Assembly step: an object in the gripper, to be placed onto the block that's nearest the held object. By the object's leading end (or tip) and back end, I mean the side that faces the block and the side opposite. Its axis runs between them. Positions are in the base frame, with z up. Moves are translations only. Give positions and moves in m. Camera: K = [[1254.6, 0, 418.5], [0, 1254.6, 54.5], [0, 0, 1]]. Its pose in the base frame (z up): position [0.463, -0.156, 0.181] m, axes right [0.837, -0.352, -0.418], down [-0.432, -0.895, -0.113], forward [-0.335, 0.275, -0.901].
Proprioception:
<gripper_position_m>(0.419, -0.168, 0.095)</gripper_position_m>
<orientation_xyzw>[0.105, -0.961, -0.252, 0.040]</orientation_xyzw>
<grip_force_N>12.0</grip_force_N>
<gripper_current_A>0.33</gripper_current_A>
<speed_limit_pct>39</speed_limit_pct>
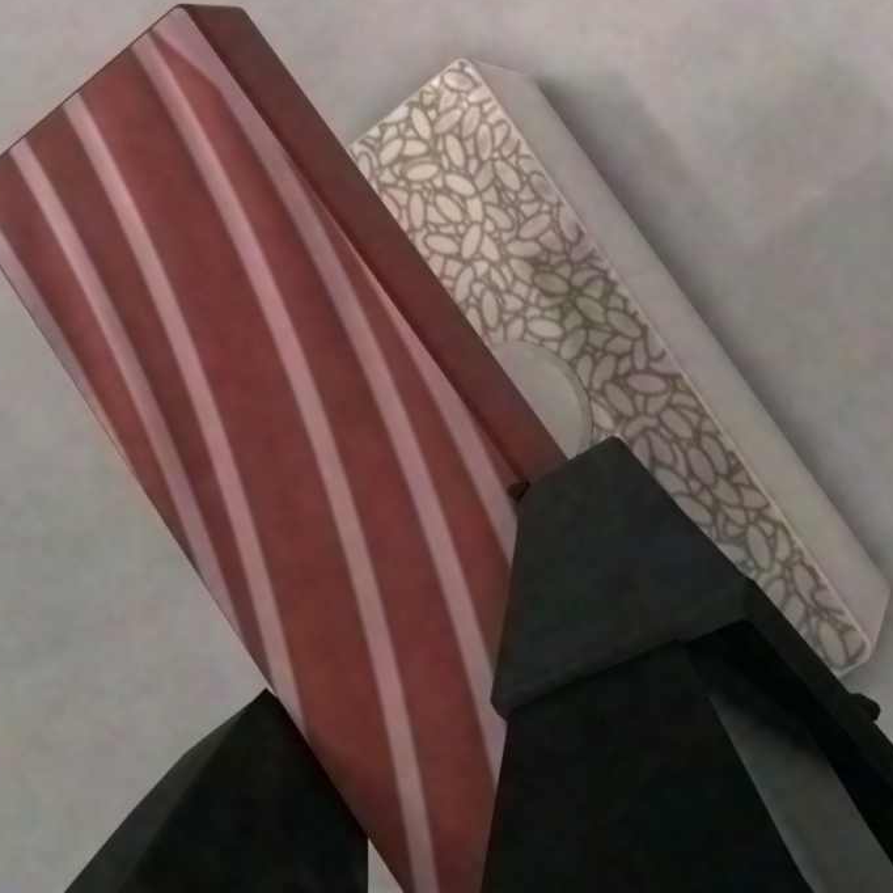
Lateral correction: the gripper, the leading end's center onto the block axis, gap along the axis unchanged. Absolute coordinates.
(0.414, -0.166, 0.095)

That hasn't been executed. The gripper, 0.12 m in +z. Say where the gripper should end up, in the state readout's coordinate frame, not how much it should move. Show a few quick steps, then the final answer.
Now at (0.419, -0.168, 0.095)
Move by (0.000, 0.000, 0.120)
x: 0.419 + 0.000 = 0.419
y: -0.168 + 0.000 = -0.168
z: 0.095 + 0.120 = 0.215
Answer: (0.419, -0.168, 0.215)

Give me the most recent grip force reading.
12.0 N
